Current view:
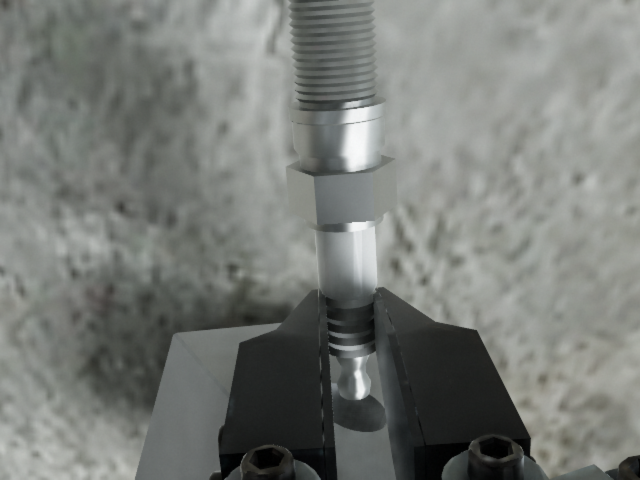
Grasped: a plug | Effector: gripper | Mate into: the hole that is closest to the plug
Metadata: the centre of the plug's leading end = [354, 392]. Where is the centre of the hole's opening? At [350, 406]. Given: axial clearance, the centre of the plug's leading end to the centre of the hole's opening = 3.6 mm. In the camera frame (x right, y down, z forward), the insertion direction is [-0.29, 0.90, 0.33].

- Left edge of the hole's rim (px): [313, 391]
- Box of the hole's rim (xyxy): [312, 383, 388, 432]
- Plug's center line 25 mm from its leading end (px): [347, 268]
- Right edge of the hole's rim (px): [387, 421]
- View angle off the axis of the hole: 59°
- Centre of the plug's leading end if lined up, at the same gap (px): [356, 390]
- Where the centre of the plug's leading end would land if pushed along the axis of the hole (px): [348, 407]
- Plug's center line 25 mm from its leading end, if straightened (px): [398, 274]

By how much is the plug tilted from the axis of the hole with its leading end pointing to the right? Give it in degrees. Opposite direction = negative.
21

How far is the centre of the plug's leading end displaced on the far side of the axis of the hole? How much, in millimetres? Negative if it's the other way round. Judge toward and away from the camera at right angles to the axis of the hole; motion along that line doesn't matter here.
-0.7

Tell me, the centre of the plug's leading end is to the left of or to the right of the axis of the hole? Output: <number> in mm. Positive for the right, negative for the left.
-0.3
